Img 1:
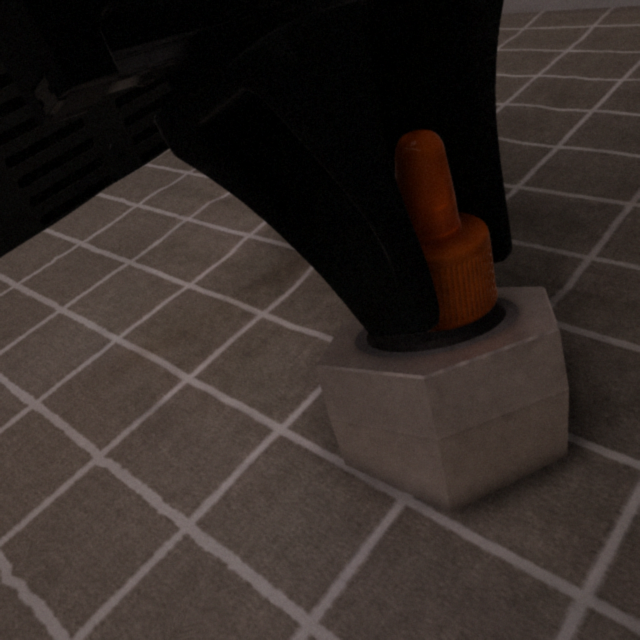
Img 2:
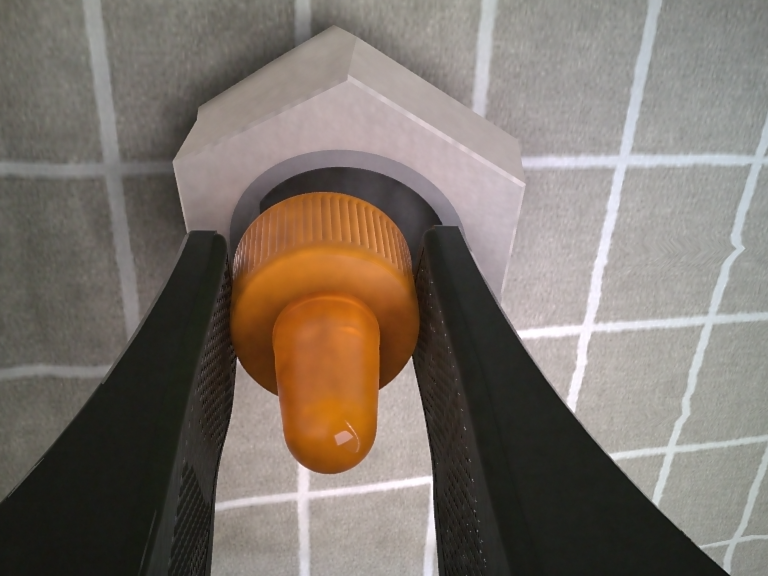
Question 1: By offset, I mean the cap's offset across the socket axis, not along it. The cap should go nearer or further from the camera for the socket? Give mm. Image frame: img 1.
Nearer, 3.1 mm.
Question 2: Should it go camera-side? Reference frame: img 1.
Yes.
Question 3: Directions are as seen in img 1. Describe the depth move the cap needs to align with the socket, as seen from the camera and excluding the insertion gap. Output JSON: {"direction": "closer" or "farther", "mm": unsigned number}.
{"direction": "closer", "mm": 3.1}
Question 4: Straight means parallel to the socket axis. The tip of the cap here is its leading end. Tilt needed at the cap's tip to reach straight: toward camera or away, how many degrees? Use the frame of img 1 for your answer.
Toward, 14.8°
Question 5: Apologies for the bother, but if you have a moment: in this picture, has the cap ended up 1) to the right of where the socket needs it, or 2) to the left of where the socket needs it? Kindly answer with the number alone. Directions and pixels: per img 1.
1
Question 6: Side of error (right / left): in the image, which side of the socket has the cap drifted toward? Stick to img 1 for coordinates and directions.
Right
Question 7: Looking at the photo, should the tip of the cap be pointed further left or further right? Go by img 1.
It should be pointed further right.
